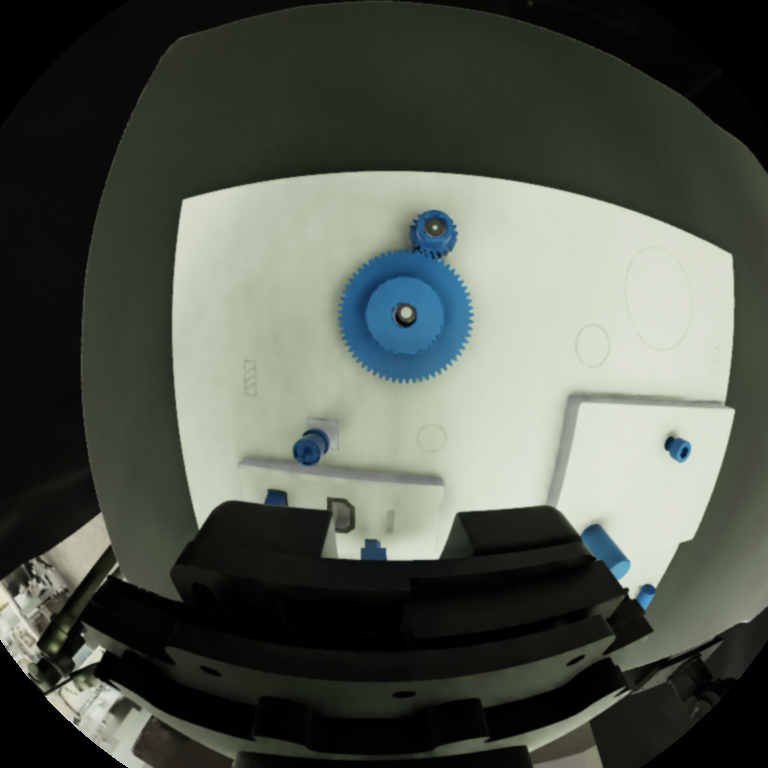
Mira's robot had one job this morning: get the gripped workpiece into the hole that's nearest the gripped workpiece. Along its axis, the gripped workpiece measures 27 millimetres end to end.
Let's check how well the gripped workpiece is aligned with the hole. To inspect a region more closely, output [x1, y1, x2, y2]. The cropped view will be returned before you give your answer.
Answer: [330, 460, 470, 600]
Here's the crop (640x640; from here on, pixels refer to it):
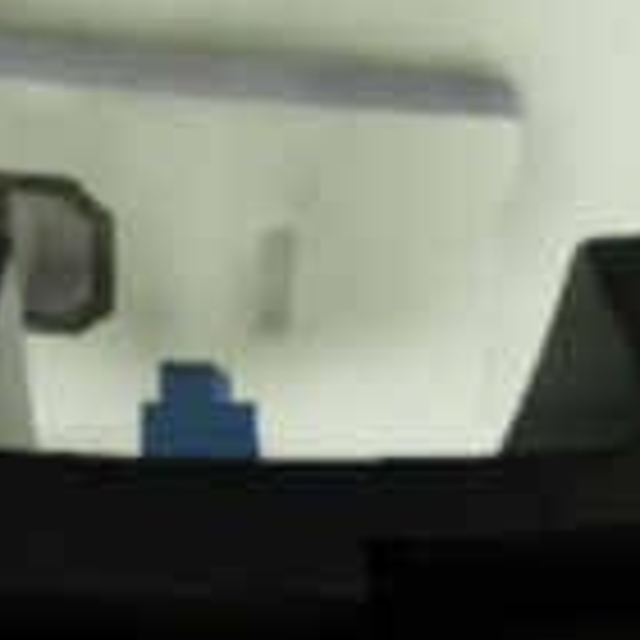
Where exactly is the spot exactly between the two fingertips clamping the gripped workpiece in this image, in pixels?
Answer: [190, 507]
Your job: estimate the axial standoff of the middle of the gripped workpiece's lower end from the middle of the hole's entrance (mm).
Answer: 13
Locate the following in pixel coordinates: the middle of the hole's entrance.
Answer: [50, 258]
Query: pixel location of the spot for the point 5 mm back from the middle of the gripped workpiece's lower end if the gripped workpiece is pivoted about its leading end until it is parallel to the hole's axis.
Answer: [188, 444]
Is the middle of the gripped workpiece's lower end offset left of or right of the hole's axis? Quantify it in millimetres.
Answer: 22 mm right
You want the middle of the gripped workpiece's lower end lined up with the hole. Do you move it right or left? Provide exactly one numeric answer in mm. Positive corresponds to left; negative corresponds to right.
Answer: 22
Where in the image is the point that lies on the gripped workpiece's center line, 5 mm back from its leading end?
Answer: [194, 443]
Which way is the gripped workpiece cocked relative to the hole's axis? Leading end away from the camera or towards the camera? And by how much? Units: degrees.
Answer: 3° away
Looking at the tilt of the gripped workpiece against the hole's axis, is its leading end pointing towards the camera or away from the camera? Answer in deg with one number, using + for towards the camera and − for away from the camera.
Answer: -3
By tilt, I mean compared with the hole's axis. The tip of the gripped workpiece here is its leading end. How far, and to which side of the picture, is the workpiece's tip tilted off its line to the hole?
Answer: 7° to the left
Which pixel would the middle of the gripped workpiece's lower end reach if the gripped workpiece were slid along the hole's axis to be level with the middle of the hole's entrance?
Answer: [207, 351]
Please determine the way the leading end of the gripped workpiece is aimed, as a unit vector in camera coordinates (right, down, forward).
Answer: [-0.04, -0.15, 0.99]
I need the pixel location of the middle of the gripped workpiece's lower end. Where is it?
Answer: [194, 417]
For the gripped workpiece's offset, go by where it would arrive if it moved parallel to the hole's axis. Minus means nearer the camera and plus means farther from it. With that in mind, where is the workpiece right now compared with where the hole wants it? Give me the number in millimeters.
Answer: +7 mm
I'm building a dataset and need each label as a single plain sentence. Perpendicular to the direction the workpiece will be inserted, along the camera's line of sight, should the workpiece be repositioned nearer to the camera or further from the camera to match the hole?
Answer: It should be repositioned nearer to the camera.
